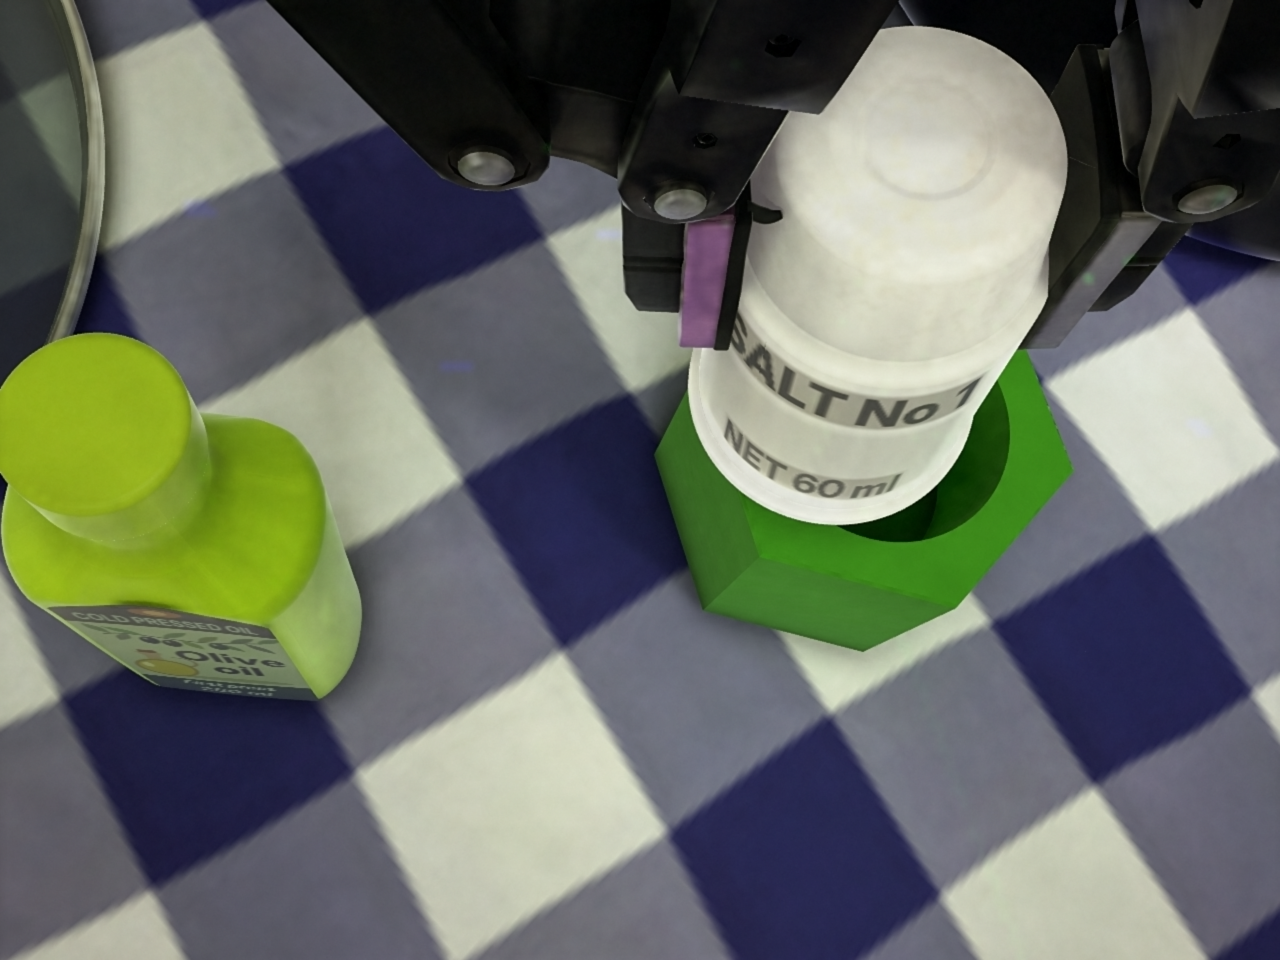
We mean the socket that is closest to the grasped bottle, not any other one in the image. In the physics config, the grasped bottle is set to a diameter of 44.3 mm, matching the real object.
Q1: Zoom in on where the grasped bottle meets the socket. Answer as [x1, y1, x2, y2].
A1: [480, 0, 1270, 790]
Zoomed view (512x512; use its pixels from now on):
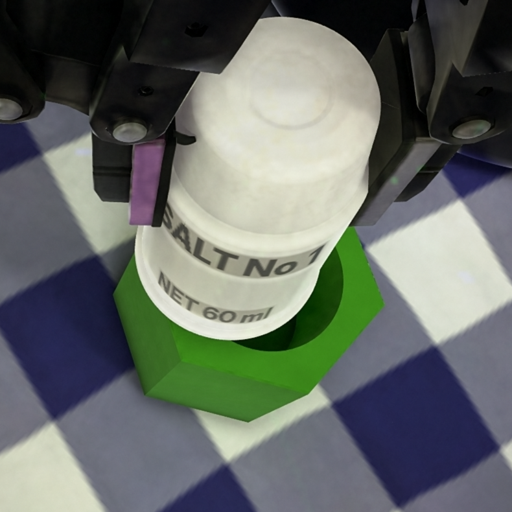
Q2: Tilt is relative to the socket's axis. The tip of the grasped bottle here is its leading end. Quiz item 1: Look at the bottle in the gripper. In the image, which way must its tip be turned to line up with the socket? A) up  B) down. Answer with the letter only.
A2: A
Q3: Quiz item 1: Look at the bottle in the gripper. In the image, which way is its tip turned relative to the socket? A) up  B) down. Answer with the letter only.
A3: B
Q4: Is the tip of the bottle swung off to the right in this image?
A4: Yes.
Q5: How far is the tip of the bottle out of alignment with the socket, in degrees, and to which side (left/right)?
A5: 8.0 degrees, right
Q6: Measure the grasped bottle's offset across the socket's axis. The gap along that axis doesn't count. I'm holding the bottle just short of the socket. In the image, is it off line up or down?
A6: down
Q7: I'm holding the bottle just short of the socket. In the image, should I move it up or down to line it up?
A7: up
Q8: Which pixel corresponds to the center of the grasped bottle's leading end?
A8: (226, 252)
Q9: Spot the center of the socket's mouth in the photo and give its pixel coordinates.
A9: (265, 271)
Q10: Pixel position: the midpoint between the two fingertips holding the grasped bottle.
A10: (245, 186)
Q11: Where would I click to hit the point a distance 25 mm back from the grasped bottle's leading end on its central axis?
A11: (243, 208)
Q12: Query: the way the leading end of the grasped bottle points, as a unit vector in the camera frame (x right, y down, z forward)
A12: [0.00, 0.30, 0.95]
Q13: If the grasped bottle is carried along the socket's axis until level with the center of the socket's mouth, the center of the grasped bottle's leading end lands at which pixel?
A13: (201, 283)
